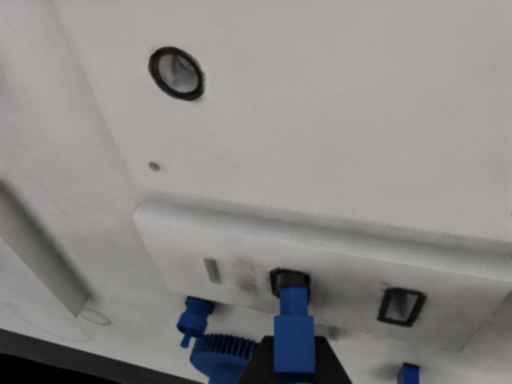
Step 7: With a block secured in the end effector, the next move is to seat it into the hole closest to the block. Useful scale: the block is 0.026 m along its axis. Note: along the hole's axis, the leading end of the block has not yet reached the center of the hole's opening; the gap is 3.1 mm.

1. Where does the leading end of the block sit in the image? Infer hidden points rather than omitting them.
(293,292)

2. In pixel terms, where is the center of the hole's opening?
(290,286)

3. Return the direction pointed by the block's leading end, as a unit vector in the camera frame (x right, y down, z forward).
[0.04, -0.83, 0.56]

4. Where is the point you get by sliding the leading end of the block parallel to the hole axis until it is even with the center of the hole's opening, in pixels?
(295,284)

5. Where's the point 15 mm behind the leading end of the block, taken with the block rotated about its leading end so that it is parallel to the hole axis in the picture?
(284,334)

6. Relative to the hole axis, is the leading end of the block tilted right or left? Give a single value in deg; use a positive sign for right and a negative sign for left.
-13

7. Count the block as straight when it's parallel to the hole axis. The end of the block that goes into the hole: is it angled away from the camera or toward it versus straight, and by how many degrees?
Toward the camera, 8°

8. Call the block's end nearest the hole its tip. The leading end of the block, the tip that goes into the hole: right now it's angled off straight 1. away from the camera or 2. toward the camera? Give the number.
2

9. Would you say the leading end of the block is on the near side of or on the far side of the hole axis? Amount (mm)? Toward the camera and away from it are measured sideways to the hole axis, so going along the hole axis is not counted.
near side, 2 mm

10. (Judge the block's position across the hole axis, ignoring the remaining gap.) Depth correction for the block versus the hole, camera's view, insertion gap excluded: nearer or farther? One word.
farther

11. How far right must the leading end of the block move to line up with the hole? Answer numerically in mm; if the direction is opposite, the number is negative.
-1

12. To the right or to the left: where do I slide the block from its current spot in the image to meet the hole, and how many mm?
To the left, 1 mm
